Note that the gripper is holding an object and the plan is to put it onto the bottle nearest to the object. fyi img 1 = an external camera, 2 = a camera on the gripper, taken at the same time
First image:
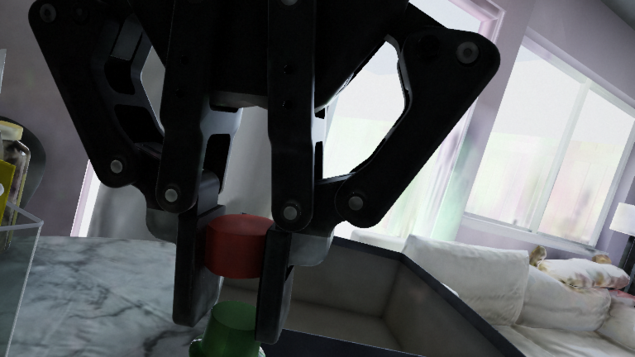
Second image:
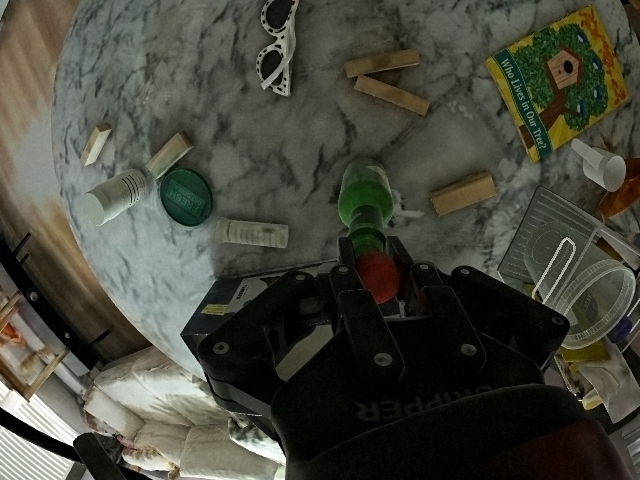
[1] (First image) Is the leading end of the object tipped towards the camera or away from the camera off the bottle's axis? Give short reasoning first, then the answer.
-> Leading end at (240, 263)
10 mm back along its center line: (243, 236)
If it were straight, that would be at (248, 236)
The difference has a component of 0.7 px towards the camera
At about 0.86 px/mm, that's 0.7 / 0.86 = 0.8 mm
Its tail end leans asin(0.8 / 10) = 5° that way, so its leading end points away from the camera
Answer: away

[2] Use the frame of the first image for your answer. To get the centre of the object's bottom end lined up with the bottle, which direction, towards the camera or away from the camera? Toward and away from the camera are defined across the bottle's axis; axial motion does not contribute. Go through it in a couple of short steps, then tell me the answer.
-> The first image: leading end at (240, 263), bottle at (239, 314)
The second image: leading end at (372, 270), bottle at (366, 259)
Let g be the gap along the axis, d the offset away from the first image's camera, and s the offset to the right in the first image
s ≈ -4.5 mm
In the first image it looks 15.6 mm out along the axis: 0.89 g + 0.46 d + 0.01 s = 15.6
In the second image it looks 5.8 mm out along the axis: 0.54 g + 0.83 d + 0.14 s = 5.8
Solving: g = 20.5 mm, d = -5.6 mm
Answer: away

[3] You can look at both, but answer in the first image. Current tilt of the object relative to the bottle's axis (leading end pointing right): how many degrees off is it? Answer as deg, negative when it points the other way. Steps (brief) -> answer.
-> Leading end at (240, 263)
10 mm back along its center line: (243, 236)
If it were straight, that would be at (248, 236)
The difference has a component of 5.5 px left
At about 2.99 px/mm, that's 5.5 / 2.99 = 1.8 mm
Its tail end leans asin(1.8 / 10) = 10° that way, so its leading end points right
Answer: 10

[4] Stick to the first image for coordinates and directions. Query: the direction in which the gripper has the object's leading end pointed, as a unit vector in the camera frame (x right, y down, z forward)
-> [-0.11, 0.98, 0.18]

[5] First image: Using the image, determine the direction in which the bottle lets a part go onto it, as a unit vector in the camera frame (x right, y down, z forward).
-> [-0.29, 0.95, 0.08]

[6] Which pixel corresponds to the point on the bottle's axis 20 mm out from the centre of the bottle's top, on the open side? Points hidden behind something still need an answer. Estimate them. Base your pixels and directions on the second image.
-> (365, 279)

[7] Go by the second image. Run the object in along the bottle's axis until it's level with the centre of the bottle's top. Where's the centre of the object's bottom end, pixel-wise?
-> (372, 250)

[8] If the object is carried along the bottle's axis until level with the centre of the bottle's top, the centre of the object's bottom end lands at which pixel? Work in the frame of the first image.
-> (224, 319)

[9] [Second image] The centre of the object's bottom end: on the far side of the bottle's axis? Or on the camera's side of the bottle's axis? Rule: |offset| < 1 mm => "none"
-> camera's side
